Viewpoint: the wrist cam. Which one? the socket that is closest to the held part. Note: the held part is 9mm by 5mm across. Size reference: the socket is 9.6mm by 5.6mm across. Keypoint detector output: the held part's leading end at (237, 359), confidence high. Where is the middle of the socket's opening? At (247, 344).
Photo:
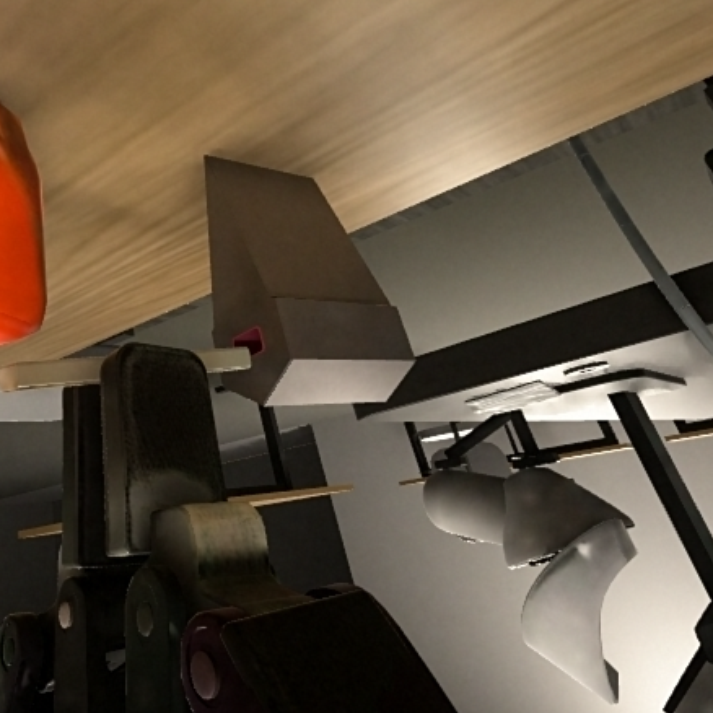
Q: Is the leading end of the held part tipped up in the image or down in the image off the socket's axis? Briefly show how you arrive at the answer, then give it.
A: Leading end at (237, 359)
50 mm back along its center line: (51, 374)
If it were straight, that would be at (44, 356)
The difference has a component of 17.0 px down in the image
At about 5.23 px/mm, that's 17.0 / 5.23 = 3.3 mm
Its back end leans asin(3.3 / 50) = 4° that way, so its leading end points up in the image
So: Up
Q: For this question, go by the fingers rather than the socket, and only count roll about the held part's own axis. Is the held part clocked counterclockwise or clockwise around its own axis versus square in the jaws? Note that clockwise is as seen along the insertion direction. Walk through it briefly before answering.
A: Across its leading end, its midline runs from (236, 348) to (239, 369)
Square in the fingers, that would run from (234, 349) to (240, 369)
So it's rolled about 12° clockwise
So: Clockwise
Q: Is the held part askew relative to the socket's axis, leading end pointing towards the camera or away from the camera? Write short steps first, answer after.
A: If it were straight, the held part would be seen about 49° from end-on
It's seen about 46° from end-on
Its back end leans 49 - 46 = 3° towards the camera, so its leading end points away from the camera
So: Away
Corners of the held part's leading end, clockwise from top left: (223, 350), (249, 346), (252, 367), (226, 371)
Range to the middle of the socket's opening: 15.5 cm
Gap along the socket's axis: 3.3 mm
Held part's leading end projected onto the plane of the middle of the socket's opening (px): (248, 359)
